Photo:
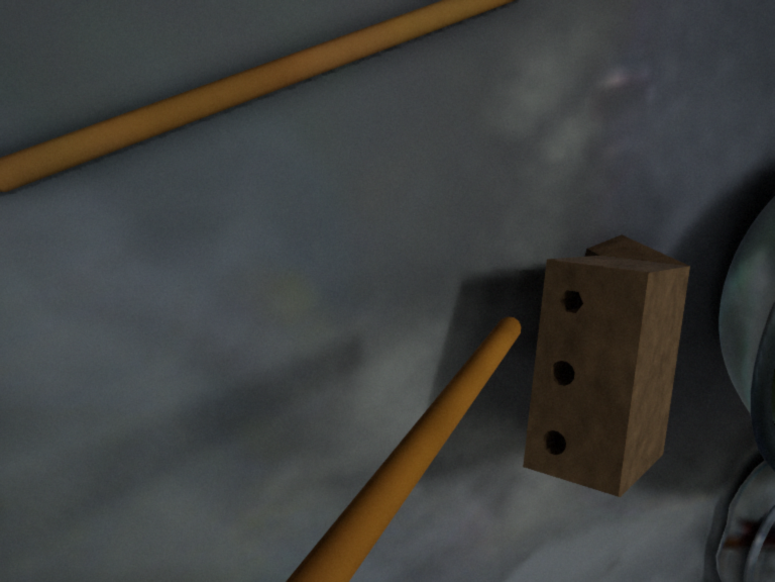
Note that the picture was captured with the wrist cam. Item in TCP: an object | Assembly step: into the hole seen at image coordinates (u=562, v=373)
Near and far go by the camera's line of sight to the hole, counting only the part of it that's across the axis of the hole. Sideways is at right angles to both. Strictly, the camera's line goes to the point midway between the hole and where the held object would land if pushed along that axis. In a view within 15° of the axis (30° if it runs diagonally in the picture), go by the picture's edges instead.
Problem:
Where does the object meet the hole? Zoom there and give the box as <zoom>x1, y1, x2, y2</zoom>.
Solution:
<zoom>410, 200, 670, 460</zoom>
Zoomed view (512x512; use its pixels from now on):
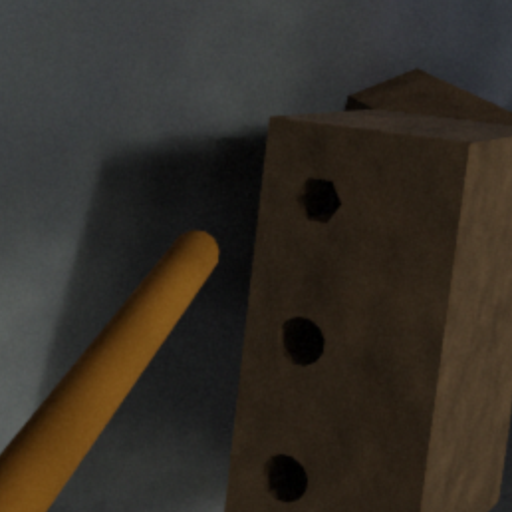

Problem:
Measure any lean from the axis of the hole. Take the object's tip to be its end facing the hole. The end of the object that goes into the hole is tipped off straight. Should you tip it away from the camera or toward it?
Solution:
toward

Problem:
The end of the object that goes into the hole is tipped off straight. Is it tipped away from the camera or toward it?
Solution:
away

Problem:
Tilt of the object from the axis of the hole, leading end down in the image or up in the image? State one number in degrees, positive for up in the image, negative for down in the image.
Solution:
17

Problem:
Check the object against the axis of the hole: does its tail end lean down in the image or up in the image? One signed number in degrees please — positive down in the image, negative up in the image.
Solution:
17

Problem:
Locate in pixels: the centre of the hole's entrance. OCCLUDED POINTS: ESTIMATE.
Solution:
[300, 341]

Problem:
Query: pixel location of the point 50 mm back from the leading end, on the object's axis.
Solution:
[76, 411]

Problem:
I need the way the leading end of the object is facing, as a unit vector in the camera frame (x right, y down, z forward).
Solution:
[0.42, -0.31, 0.85]

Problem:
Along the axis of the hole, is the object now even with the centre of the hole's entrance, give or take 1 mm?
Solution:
No

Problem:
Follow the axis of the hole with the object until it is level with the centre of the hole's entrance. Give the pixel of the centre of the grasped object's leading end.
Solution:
[295, 224]
